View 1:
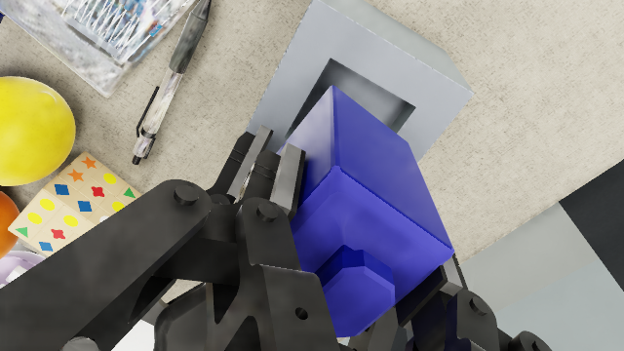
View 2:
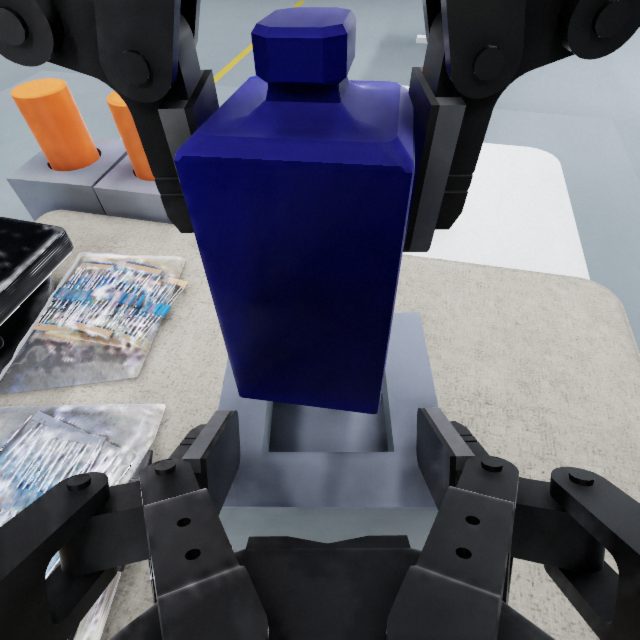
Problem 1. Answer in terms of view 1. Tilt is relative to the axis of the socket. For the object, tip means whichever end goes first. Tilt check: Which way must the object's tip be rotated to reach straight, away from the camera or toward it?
The tip must be rotated 4° toward the camera.
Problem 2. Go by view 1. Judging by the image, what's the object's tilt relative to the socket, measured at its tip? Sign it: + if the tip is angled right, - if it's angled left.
-2°
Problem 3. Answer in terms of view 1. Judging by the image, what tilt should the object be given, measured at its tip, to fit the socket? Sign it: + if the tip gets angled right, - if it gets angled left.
2°
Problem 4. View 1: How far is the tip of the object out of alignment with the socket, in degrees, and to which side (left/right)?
2 degrees, left
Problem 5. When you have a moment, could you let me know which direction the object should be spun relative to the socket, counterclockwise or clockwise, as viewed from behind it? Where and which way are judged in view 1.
Counterclockwise
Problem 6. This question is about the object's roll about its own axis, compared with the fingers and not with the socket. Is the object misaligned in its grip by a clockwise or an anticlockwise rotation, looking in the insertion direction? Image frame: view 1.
Clockwise
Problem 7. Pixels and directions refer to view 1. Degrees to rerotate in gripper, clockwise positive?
-10°
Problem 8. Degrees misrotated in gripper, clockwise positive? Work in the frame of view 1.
+10°
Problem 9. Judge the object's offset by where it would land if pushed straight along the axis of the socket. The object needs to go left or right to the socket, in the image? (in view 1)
Right
